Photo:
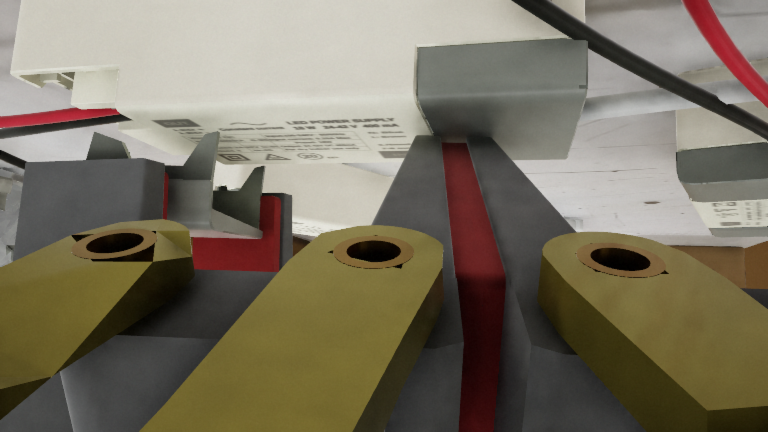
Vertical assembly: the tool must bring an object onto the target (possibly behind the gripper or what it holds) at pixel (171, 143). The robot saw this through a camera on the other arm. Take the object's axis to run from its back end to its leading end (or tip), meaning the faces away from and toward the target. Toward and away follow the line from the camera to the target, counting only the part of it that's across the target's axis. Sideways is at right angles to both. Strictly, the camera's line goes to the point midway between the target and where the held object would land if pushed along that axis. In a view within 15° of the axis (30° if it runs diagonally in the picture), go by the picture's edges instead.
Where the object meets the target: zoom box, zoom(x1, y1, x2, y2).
zoom(10, 10, 300, 300)
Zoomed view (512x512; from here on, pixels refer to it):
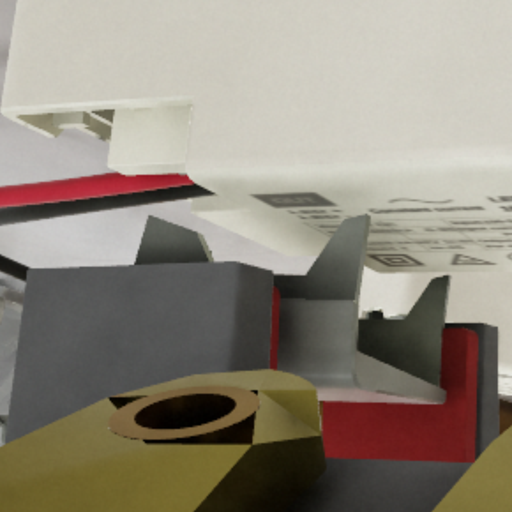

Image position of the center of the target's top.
[285, 235]

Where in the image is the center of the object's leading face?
[322, 247]

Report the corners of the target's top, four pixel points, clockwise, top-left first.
[185, 212], [282, 209], [372, 255], [287, 257]

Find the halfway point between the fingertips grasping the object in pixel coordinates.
[309, 322]

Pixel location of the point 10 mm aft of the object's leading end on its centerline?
[317, 333]

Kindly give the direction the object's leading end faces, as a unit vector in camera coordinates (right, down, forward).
[0.03, -1.00, 0.08]

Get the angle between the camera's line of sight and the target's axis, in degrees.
76

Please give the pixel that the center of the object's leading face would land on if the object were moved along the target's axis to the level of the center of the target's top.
[325, 217]

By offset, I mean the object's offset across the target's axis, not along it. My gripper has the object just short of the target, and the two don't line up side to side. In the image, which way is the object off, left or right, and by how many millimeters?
Right, 4.3 mm

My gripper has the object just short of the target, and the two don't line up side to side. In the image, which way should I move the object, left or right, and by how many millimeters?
Left, 4.3 mm

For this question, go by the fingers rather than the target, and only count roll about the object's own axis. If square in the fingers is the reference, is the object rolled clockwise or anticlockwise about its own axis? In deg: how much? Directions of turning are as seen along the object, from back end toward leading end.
13 deg clockwise

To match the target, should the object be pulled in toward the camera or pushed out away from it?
Pushed out

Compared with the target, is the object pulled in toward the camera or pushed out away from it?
Pulled in

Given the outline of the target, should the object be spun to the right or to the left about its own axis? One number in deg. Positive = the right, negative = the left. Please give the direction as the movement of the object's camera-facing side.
-12

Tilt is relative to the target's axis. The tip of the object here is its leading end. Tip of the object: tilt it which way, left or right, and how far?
2° to the right

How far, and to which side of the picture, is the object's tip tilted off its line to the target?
2° to the left

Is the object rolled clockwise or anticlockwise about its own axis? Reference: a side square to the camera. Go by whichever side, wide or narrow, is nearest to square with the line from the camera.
Anticlockwise

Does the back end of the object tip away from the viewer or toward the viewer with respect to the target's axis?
Away

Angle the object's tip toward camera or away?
away
